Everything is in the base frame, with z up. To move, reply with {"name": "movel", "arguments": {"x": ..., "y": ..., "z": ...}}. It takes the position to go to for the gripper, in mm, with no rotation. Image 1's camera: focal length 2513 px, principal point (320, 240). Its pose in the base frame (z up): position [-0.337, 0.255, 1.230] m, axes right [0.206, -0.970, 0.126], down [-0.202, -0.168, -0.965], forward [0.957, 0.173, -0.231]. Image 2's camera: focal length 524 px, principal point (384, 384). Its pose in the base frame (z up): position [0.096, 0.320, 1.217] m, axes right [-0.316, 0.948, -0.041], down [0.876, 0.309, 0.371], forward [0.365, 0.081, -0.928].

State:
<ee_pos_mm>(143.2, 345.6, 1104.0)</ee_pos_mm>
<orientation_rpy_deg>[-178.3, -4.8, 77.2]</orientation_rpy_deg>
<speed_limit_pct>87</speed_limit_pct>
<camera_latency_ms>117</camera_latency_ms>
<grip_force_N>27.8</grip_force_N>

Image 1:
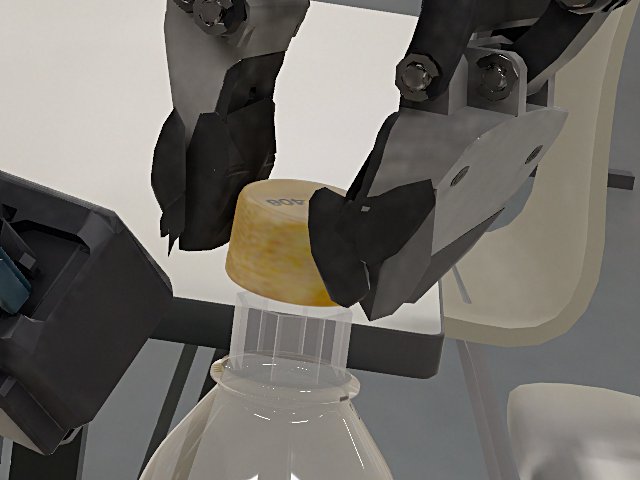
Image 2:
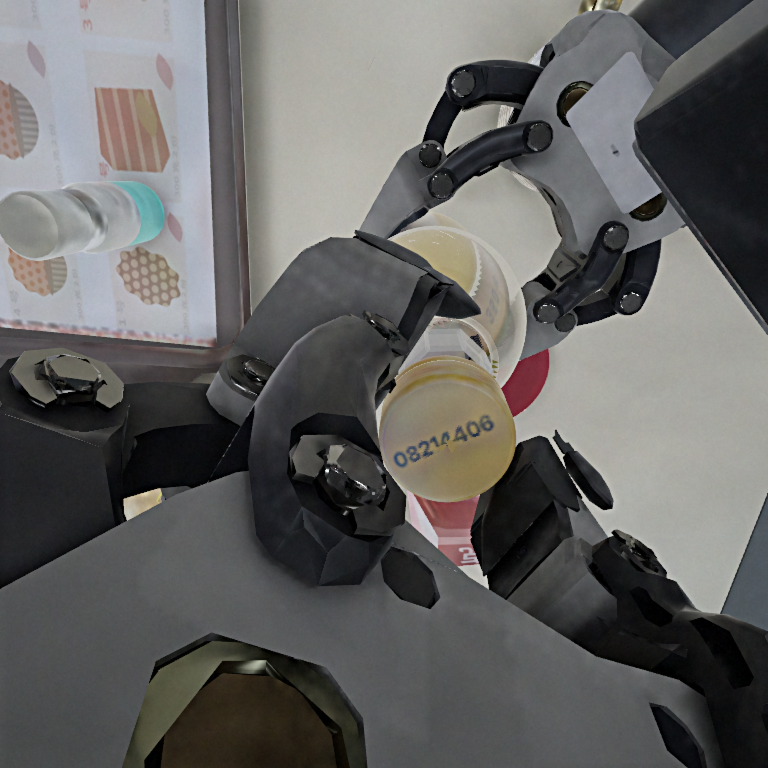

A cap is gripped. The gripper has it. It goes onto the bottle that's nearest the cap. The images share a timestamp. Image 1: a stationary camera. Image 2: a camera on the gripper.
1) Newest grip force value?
27.8 N
